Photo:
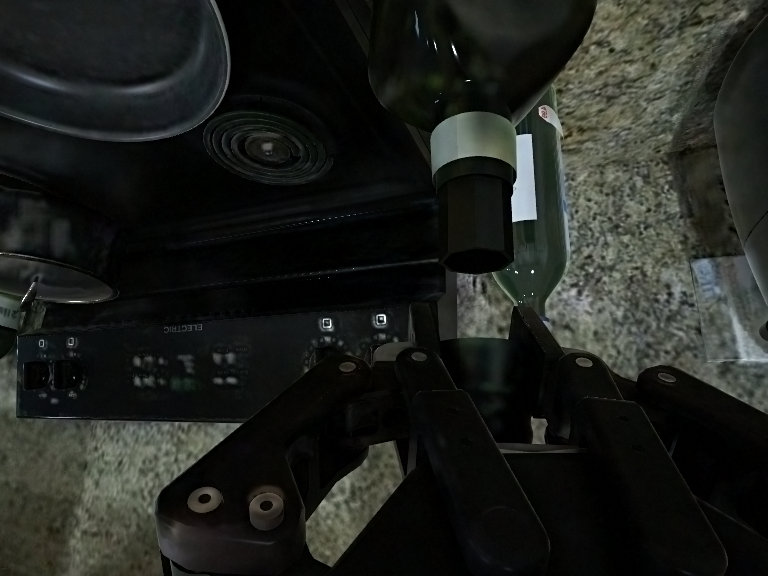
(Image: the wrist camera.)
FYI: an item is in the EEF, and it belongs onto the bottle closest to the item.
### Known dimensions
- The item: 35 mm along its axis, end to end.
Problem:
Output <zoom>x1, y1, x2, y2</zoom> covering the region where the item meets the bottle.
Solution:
<zoom>350, 170, 610, 430</zoom>
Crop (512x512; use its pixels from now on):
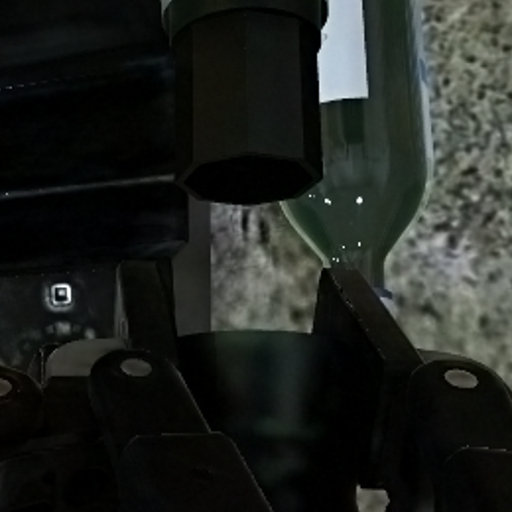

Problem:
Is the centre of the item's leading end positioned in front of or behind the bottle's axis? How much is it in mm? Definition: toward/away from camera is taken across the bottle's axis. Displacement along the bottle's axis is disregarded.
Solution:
in front, 2 mm

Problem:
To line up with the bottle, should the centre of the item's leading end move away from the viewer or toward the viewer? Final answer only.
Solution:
away

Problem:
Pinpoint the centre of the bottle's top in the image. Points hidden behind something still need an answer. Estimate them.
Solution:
(247, 180)

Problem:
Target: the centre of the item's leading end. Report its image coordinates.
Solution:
(251, 350)

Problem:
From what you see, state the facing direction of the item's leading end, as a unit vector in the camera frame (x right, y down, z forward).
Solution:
[0.03, -0.95, 0.32]

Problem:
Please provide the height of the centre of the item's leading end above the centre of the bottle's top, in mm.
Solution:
30 mm

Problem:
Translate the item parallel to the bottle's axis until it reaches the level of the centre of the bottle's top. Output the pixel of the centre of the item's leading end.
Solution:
(247, 177)
